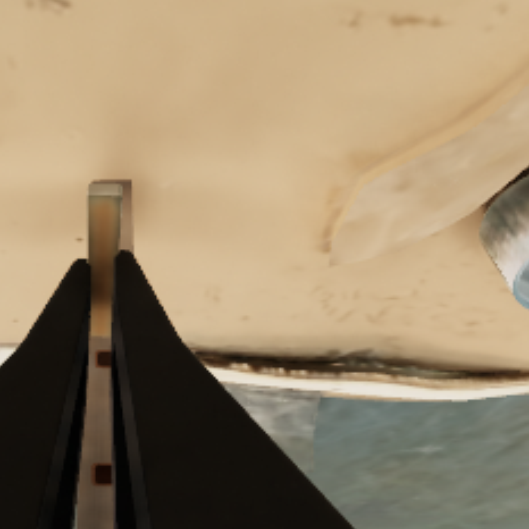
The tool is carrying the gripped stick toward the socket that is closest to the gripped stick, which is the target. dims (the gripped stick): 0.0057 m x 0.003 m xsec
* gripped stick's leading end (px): [100, 331]
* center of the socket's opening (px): [111, 359]
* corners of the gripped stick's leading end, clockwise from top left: [87, 324], [114, 325], [114, 338], [86, 337]
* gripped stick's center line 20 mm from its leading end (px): [102, 275]
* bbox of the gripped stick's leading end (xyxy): [86, 324, 114, 338]
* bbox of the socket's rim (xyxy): [97, 351, 124, 366]
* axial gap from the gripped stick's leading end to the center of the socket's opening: 19.6 mm
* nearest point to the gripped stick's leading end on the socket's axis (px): [112, 312]
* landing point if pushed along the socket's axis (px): [100, 377]

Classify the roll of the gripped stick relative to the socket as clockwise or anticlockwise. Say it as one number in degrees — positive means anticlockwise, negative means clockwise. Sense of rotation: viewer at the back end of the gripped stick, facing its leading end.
0

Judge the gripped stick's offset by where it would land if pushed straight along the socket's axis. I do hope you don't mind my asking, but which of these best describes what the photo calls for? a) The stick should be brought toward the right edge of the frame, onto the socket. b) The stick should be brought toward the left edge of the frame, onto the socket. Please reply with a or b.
a

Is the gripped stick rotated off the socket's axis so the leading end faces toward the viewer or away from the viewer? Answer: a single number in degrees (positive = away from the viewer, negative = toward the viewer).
1

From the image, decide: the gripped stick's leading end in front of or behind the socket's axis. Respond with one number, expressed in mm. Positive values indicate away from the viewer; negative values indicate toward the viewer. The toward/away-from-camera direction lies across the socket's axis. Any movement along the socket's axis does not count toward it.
-4.7

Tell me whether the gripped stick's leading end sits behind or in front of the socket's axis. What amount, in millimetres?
4.7 mm in front
